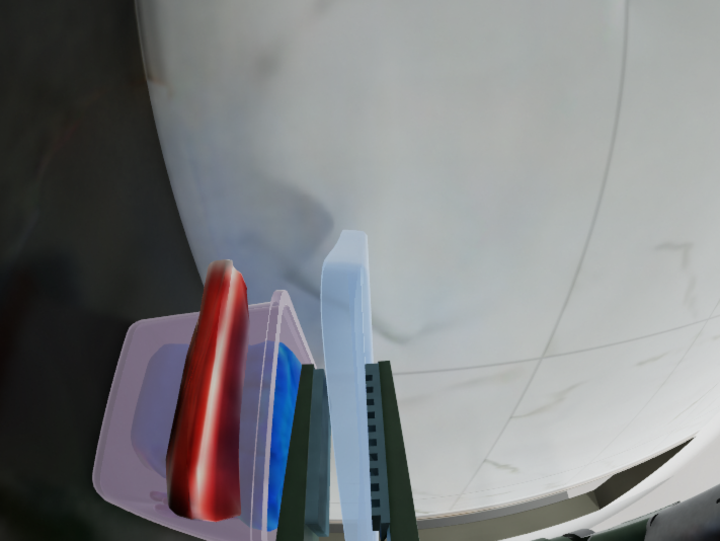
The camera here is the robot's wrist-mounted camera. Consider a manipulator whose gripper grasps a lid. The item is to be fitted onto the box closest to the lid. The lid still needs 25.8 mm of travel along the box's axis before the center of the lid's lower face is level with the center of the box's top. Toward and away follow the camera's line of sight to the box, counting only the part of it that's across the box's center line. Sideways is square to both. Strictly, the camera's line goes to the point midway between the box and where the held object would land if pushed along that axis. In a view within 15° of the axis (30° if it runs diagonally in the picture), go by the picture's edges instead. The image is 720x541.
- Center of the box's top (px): [309, 446]
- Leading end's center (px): [349, 419]
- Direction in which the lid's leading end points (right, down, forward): [-1.00, 0.05, 0.06]
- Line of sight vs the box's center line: 81 degrees
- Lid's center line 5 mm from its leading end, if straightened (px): [358, 419]
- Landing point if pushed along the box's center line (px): [302, 419]

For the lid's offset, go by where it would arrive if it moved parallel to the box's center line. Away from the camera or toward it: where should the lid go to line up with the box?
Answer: Away from it

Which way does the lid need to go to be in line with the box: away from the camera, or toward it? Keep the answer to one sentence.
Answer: It needs to go away from the camera.

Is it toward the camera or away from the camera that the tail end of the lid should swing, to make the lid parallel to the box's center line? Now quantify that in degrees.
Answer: 1 degree away

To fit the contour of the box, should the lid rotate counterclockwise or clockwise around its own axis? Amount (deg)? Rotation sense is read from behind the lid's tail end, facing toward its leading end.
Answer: 41 degrees counterclockwise

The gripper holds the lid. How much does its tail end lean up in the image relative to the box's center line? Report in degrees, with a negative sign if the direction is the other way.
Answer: 0

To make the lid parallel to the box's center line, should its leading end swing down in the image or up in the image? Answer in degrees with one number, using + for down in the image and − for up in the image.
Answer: 0
